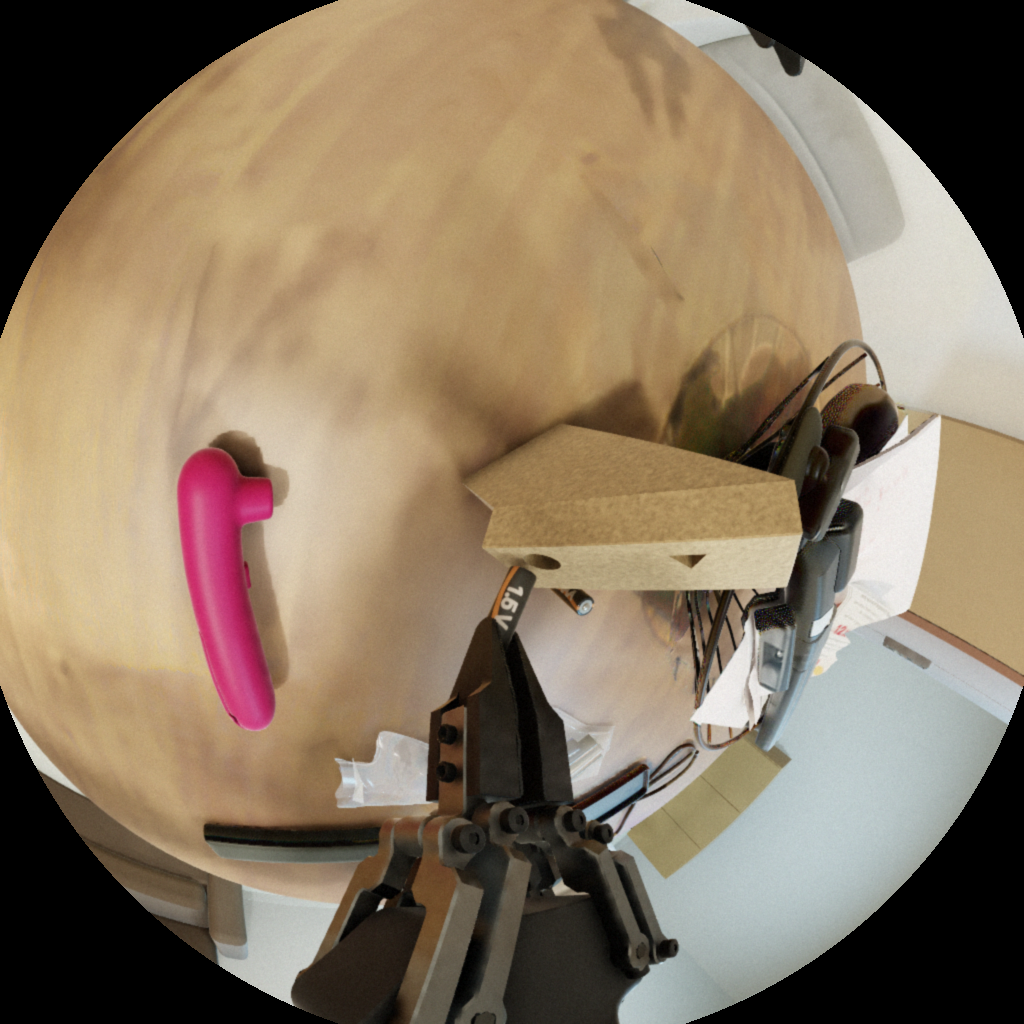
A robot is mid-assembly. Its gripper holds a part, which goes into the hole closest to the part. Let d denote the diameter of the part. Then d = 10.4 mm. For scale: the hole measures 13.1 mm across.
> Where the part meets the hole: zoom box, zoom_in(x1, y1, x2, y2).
zoom_in(450, 540, 570, 660)
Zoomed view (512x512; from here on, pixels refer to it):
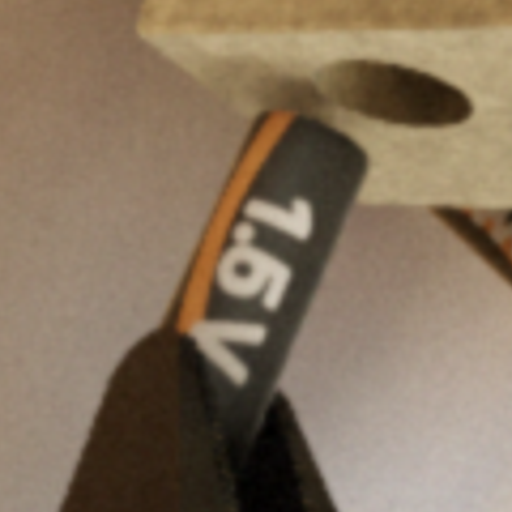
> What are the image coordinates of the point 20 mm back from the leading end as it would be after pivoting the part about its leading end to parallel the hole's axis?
(255, 367)
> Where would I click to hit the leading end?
(315, 134)
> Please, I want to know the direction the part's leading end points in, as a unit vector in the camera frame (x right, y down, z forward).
[0.39, -0.81, 0.43]
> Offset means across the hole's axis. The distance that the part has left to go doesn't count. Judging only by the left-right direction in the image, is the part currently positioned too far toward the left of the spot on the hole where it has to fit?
Yes
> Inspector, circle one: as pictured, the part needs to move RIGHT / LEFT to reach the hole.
Right
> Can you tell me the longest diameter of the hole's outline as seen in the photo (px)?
164 px
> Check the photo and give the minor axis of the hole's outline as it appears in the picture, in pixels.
58 px
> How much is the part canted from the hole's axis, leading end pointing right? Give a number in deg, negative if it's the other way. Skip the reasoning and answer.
9
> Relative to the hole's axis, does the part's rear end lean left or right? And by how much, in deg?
left, 9 degrees
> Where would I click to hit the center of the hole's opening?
(392, 94)
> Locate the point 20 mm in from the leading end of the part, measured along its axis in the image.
(218, 355)
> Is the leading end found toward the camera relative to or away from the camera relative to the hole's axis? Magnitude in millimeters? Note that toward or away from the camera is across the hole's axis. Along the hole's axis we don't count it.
away, 5.3 mm
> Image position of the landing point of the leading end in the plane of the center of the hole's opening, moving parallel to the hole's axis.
(323, 101)
